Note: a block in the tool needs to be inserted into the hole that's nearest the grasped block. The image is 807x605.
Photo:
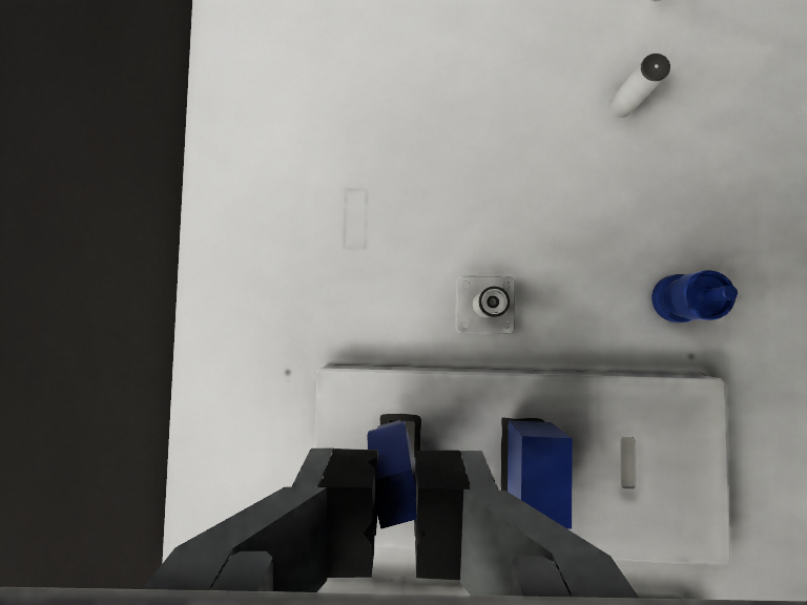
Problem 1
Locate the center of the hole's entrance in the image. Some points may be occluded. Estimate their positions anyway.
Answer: [399, 456]
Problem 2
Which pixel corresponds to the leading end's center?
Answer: [397, 456]
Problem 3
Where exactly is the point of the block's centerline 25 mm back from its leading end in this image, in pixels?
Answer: [396, 495]
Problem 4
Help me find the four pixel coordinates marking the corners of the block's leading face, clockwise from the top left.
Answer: [377, 426], [400, 419], [418, 487], [394, 493]
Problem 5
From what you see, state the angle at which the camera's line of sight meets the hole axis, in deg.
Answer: 18.4°
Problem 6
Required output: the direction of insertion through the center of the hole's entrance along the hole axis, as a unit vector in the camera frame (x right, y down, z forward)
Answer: [0.06, 0.06, 1.00]
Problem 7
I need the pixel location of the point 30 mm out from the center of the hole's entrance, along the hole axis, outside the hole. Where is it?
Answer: [389, 502]
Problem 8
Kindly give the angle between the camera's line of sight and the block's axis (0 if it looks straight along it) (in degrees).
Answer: 17.6°
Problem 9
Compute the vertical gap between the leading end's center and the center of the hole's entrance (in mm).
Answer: 7 mm
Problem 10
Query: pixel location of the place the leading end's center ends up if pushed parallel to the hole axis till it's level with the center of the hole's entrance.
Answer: [399, 448]
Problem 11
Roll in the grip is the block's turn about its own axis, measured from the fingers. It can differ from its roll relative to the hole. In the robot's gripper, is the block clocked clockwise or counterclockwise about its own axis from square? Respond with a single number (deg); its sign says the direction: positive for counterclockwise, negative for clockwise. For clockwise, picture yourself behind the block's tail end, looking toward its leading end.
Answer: +15.7
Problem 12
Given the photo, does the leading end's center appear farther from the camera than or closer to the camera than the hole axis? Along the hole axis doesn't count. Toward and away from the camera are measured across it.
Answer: closer
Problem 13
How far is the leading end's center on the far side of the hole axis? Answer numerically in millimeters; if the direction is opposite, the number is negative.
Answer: -2
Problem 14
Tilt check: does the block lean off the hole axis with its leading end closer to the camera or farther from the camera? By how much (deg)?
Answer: farther, 1.2°
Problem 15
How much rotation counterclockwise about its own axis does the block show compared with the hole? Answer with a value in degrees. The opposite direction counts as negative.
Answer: +16.0
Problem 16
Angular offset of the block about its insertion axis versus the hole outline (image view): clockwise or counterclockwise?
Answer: counterclockwise
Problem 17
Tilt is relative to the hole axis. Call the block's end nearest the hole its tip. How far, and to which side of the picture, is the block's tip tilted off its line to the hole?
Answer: 3.4° to the left
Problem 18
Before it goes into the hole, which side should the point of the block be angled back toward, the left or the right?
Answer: It should be angled back toward the right.
